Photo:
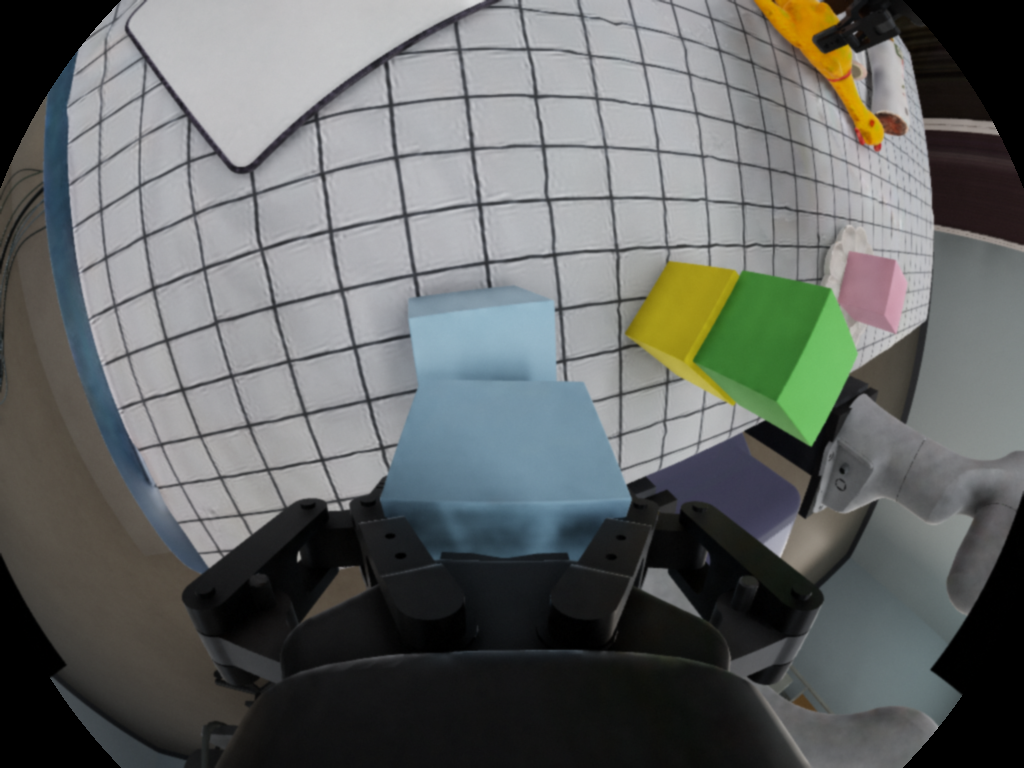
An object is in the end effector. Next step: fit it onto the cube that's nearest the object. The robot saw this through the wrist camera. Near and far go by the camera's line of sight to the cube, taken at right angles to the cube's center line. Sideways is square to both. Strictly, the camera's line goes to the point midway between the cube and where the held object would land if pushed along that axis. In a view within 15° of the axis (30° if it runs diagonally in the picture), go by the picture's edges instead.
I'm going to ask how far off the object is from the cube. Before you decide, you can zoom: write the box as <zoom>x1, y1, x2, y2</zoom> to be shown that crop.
<zoom>240, 220, 660, 640</zoom>
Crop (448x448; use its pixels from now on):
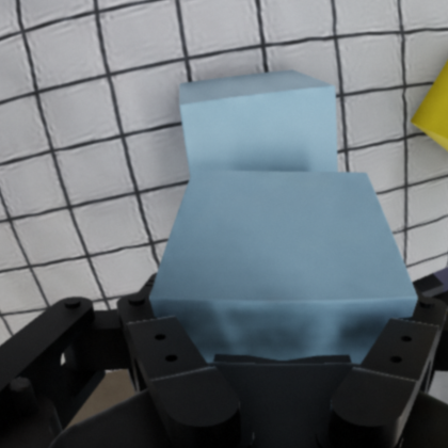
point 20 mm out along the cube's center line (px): (276, 184)

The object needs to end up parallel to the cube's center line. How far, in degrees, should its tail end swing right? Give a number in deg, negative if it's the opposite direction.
15

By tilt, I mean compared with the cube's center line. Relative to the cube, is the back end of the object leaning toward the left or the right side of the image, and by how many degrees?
Toward the left side, 15 degrees
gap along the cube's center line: 23 mm
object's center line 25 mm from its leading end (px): (279, 281)

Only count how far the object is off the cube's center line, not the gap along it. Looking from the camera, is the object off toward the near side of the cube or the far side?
Far side

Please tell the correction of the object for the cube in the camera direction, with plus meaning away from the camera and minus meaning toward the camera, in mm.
-23 mm

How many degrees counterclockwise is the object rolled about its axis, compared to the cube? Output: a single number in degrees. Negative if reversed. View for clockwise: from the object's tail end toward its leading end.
-5
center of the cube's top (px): (266, 169)

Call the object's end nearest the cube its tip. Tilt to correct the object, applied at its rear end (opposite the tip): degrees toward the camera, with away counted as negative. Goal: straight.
2°

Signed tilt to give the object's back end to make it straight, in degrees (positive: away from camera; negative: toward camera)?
-2°
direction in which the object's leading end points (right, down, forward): [-0.04, -0.48, 0.88]
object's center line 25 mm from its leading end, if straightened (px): (294, 273)

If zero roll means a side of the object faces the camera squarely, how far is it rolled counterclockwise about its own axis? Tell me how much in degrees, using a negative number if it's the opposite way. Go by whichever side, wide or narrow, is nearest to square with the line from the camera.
-2
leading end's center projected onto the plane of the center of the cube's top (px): (267, 218)
